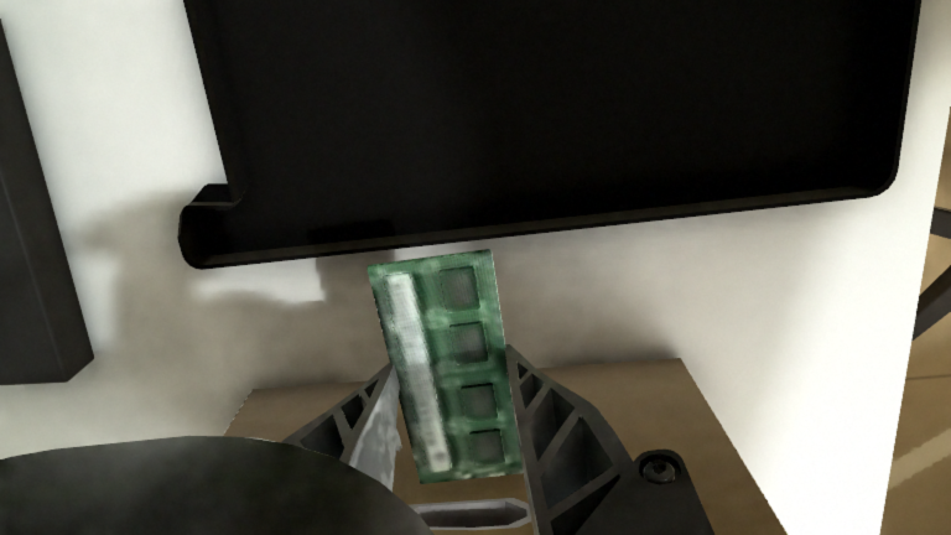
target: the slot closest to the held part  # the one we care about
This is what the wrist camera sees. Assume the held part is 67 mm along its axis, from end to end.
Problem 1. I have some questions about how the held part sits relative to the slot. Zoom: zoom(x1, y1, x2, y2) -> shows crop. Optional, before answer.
zoom(260, 45, 750, 535)
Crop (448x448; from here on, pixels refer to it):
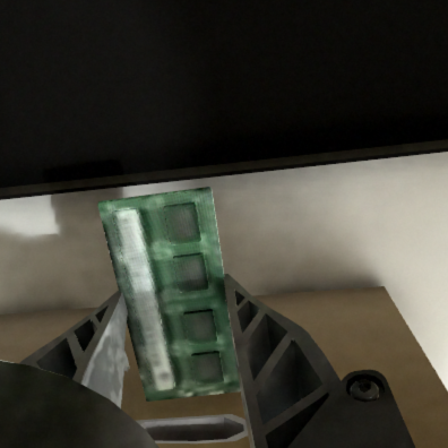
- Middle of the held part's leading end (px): (193, 395)
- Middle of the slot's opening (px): (186, 430)
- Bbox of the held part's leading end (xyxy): [146, 389, 240, 402]
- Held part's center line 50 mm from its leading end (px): (165, 253)
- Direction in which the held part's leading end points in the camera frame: [0.14, 0.89, 0.44]
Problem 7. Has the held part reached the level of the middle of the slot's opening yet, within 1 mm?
No
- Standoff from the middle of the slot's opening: 10.7 mm
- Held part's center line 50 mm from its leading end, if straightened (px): (176, 243)
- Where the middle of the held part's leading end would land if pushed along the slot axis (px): (196, 424)
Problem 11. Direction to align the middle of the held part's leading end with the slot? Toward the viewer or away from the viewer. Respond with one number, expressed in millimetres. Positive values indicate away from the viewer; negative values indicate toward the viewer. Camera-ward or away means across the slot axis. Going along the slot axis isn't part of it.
-1.8
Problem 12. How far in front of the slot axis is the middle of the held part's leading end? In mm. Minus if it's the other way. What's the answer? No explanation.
-1.8
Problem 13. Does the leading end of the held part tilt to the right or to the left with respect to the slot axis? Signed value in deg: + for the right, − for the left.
+3.5
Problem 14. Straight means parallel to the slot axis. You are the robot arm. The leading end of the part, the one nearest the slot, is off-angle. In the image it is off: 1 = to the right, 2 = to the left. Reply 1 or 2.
1
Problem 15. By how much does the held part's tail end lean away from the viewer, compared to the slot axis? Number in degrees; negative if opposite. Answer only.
-5.3
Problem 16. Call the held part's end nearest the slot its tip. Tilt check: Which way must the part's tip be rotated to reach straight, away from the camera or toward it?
The tip must be rotated 5.3° toward the camera.
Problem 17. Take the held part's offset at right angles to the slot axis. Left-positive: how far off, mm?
-3.1 mm
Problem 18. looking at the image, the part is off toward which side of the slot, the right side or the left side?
the right side
